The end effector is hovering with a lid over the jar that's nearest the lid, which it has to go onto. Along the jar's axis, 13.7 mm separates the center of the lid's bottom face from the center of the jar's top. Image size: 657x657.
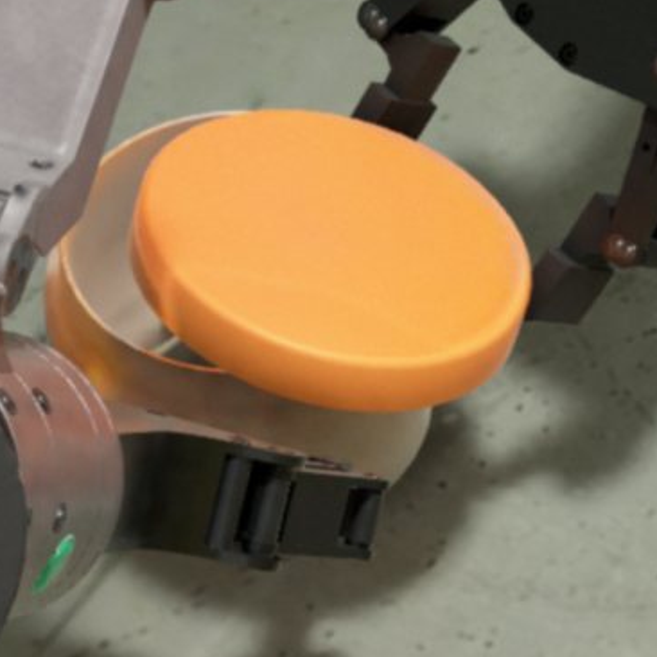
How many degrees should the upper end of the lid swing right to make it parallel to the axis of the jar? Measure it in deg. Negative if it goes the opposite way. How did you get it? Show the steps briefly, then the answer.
Bottom at [324, 278]
10 mm back along its center line: [334, 243]
If it were straight, that would be at [324, 247]
The difference has a component of 10.6 px right
At about 4.49 px/mm, that's 10.6 / 4.49 = 2.4 mm
Its upper end leans asin(2.4 / 10) = 14° that way, so its bottom points left
So: -14
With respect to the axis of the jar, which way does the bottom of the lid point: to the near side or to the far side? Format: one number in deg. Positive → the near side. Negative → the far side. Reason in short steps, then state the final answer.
Bottom at [324, 278]
10 mm back along its center line: [334, 243]
If it were straight, that would be at [324, 247]
The difference has a component of 5.1 px to the far side
At about 3.3 px/mm, that's 5.1 / 3.3 = 1.5 mm
Its upper end leans asin(1.5 / 10) = 9° that way, so its bottom points to the near side
So: 9
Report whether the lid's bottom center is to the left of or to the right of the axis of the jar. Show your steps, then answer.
Bottom at [324, 278], jar at [239, 240]
Gap along the axis ≈ 13.7 mm
Pushed straight on, it lands at [324, 318]
Its miss has a component of 84.6 px right
Scale that way ≈ 4.39 px/mm
Offset = 84.6 / 4.39 = 19.3 mm
So: Right
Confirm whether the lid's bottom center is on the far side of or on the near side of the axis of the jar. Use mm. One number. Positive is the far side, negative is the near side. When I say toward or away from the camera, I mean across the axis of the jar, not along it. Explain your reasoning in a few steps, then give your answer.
Bottom at [324, 278], jar at [239, 240]
Gap along the axis ≈ 13.7 mm
Pushed straight on, it lands at [324, 318]
Its miss has a component of 79.4 px to the near side
Scale that way ≈ 3.24 px/mm
Offset = 79.4 / 3.24 = 24.5 mm
So: -24.5
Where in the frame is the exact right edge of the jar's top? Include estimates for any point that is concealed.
[421, 239]
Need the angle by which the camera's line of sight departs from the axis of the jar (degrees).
43°
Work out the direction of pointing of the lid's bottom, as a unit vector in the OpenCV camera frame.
[-0.25, 0.76, 0.60]
